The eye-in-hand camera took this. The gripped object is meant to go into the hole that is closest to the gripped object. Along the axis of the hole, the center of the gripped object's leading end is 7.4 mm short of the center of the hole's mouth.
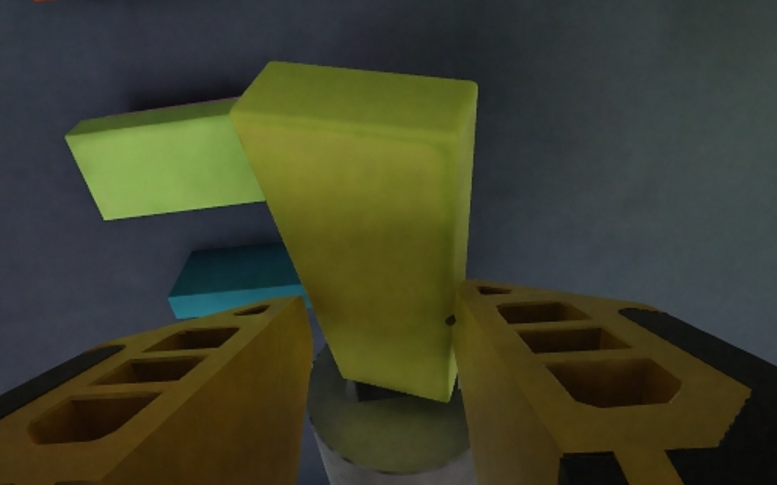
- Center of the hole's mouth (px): (402, 375)
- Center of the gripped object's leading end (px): (400, 370)
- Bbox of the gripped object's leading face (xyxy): [343, 338, 459, 402]
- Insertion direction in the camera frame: [0.13, 0.85, 0.51]
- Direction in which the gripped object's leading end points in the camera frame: [0.11, 0.64, 0.76]
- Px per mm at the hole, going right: 3.4
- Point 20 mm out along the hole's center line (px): (395, 326)
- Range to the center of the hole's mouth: 14.7 cm
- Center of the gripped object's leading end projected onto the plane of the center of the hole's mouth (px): (403, 388)
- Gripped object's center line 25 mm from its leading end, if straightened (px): (390, 303)
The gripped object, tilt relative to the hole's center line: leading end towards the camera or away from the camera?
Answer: Away
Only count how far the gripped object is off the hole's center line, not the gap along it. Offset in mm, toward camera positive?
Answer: 4.4 mm
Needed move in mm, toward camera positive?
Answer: -4.4 mm
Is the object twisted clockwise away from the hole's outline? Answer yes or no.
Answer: Yes
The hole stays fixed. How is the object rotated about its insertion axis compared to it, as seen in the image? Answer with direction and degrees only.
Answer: clockwise 20 degrees
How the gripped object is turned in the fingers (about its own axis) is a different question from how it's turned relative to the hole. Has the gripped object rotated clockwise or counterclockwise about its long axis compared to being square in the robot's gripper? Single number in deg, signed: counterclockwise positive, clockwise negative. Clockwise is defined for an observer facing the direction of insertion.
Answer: -19
